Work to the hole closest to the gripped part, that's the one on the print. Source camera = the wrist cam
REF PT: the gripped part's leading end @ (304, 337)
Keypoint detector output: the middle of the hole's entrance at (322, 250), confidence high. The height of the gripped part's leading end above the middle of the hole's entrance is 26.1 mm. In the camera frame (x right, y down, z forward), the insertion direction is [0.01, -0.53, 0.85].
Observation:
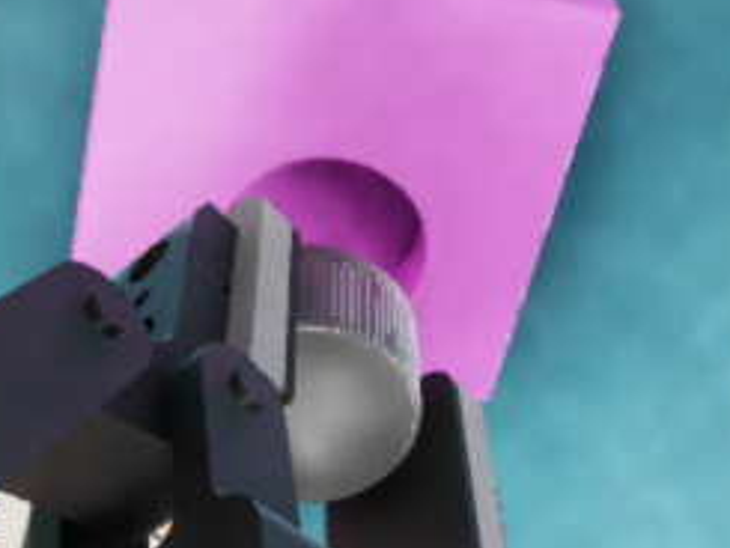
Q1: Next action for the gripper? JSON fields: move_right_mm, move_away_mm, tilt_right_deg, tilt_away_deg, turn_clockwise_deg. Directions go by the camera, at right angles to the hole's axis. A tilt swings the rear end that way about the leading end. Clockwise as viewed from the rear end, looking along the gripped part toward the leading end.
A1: {"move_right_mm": 2.7, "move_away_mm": 2.3, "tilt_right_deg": 2, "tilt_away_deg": -2, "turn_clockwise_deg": 0}

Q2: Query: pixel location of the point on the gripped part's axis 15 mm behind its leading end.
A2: (300, 408)

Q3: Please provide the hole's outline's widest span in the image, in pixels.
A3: 209 px

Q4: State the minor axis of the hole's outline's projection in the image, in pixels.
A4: 179 px

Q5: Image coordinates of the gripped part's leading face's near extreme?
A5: (302, 242)

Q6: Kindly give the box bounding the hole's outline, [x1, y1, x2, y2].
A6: [218, 158, 426, 337]

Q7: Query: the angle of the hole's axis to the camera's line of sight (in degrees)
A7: 31 degrees

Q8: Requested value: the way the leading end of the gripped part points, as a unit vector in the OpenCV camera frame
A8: [0.03, -0.57, 0.82]

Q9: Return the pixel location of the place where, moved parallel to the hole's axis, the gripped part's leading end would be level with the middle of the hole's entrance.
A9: (304, 237)

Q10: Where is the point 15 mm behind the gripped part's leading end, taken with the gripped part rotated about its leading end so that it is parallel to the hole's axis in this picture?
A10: (304, 405)
